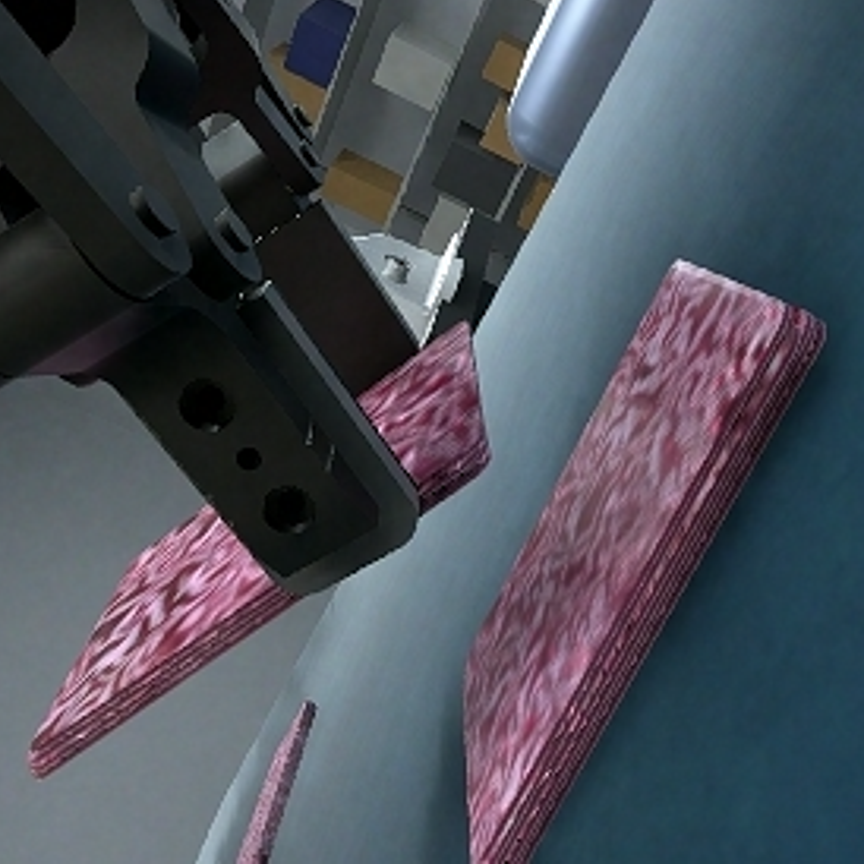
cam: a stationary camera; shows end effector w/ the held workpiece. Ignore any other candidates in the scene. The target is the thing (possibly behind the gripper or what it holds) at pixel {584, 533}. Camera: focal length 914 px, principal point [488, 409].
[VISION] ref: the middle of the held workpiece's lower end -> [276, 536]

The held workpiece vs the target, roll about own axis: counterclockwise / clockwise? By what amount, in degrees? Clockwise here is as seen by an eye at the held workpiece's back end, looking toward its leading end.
4 degrees clockwise
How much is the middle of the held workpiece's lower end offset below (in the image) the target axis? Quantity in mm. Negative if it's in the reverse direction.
+20
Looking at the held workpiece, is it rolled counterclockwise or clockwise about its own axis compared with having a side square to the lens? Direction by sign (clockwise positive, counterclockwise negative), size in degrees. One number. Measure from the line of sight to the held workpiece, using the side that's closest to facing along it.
+25
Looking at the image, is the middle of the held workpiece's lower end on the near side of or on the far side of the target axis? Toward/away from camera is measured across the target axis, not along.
far side
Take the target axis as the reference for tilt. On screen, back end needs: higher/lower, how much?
Lower, 23°
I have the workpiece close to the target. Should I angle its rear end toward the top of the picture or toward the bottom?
Bottom
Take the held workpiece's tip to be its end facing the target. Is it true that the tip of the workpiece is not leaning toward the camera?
Yes
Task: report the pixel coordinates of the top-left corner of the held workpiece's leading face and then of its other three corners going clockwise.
[135, 582], [468, 339], [494, 465], [29, 790]
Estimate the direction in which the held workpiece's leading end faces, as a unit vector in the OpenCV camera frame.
[0.59, 0.73, 0.34]
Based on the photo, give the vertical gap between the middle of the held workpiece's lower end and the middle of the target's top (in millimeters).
43
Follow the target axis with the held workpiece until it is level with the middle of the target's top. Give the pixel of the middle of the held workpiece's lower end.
[501, 630]
